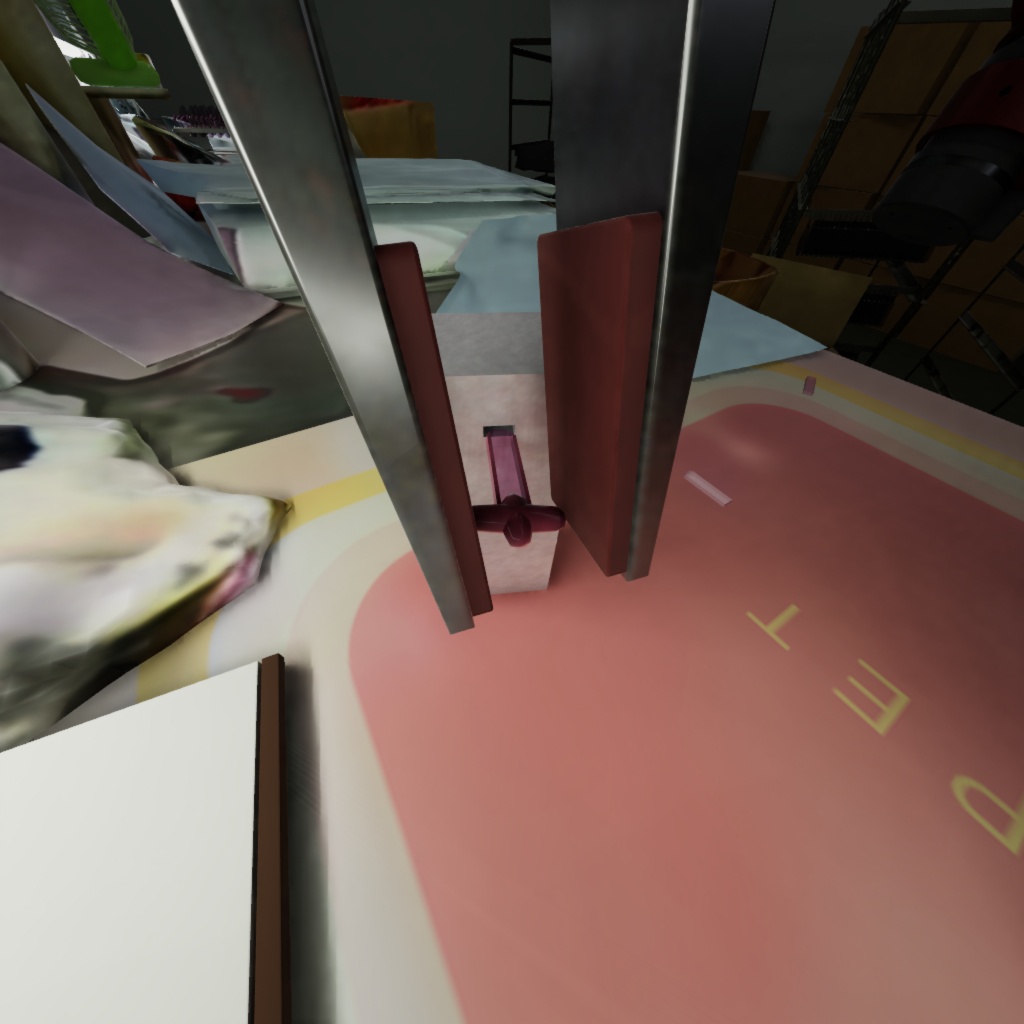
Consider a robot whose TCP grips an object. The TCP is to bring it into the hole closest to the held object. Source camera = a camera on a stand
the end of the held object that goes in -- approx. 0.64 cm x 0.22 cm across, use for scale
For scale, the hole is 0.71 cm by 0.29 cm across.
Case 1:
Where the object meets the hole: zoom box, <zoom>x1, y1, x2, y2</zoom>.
<zoom>430, 390, 560, 520</zoom>
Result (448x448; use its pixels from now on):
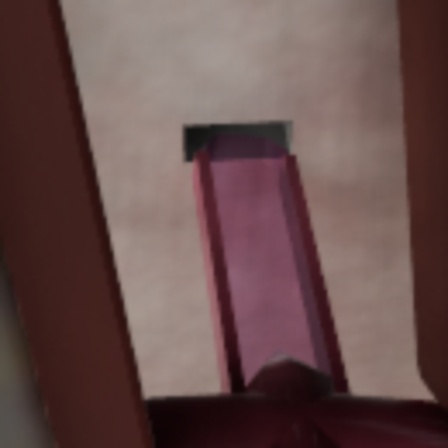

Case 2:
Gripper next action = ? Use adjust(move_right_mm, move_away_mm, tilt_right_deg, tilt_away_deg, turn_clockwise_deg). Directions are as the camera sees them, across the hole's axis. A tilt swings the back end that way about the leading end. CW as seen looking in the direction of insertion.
adjust(-0.1, 0.1, -1, 0, -7)
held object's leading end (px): (240, 148)
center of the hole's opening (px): (238, 141)
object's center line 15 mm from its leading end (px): (269, 305)
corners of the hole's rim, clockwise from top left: (182, 125), (292, 120), (291, 157), (184, 162)
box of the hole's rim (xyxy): [182, 120, 292, 162]
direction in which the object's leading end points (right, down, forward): [-0.13, -0.74, 0.66]
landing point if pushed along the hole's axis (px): (239, 140)
